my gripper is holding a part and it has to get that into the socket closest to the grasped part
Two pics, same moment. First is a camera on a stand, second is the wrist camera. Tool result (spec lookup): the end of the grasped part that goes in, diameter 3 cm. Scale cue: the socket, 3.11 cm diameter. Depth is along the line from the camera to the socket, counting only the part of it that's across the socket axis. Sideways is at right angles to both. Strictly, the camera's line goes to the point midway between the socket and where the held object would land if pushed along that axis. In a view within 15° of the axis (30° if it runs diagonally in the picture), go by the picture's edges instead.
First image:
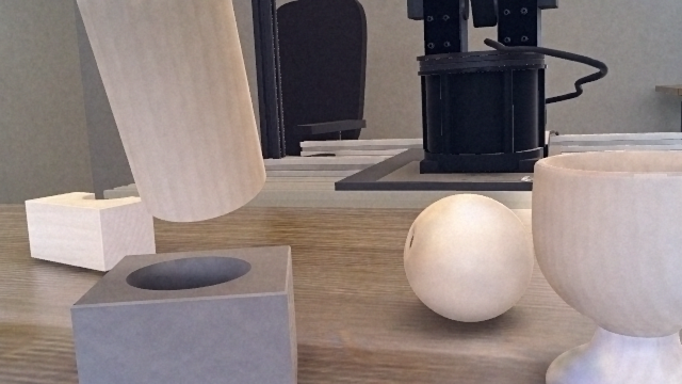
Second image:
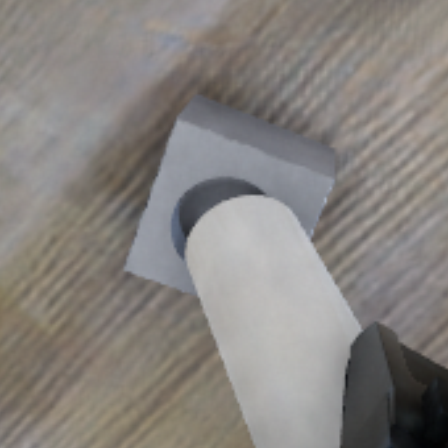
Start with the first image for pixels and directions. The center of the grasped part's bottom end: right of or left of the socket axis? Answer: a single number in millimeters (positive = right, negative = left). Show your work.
Leading end at (204, 185), socket at (189, 271)
Gap along the axis ≈ 22.5 mm
Pushed straight in, it lands at (211, 276)
Its miss has a component of 21.6 px right
Scale that way ≈ 4.1 px/mm
Offset = 21.6 / 4.1 = 5.3 mm
=> 5.3
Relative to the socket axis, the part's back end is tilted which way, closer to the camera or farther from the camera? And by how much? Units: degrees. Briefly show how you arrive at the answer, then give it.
If it were straight, the part would be seen about 82° from end-on
It's seen about 60° from end-on
Its back end leans 82 - 60 = 22° closer to the camera, so its leading end points farther from the camera
=> Closer, 22°
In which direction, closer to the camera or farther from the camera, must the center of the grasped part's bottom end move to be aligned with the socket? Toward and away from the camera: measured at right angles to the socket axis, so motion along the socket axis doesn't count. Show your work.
The first image: leading end at (204, 185), socket at (189, 271)
The second image: leading end at (244, 246), socket at (226, 230)
Let g be the gap along the axis, d the offset away from the first image's camera, and s the offset to the right in the first image
s ≈ 5.3 mm
In the first image it looks 20.1 mm out along the axis: 0.97 g + 0.25 d = 20.1
In the second image it looks 5.6 mm across the axis (right is positive): -0.99 d - 0.15 s = 5.6
Solving: g = 22.4 mm, d = -6.5 mm
=> Farther
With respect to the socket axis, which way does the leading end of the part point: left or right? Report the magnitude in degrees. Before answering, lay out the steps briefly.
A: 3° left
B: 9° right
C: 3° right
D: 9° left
Leading end at (204, 185)
30 mm back along its center line: (173, 69)
If it were straight, that would be at (193, 59)
The difference has a component of 21.1 px left
At about 4.54 px/mm, that's 21.1 / 4.54 = 4.6 mm
Its back end leans asin(4.6 / 30) = 9° that way, so its leading end points right
=> B
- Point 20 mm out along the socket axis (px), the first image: (182, 194)
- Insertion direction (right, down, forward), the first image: [0.05, 0.99, 0.15]
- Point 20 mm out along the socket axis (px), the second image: (217, 256)
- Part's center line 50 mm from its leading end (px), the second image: (304, 373)
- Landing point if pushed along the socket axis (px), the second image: (252, 217)
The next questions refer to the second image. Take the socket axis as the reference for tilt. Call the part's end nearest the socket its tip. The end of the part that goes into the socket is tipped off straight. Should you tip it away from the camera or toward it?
away
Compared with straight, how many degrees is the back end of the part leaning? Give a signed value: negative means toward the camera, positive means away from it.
+7°
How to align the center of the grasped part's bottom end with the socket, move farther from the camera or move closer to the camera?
Farther
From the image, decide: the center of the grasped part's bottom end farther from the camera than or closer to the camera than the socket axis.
Closer
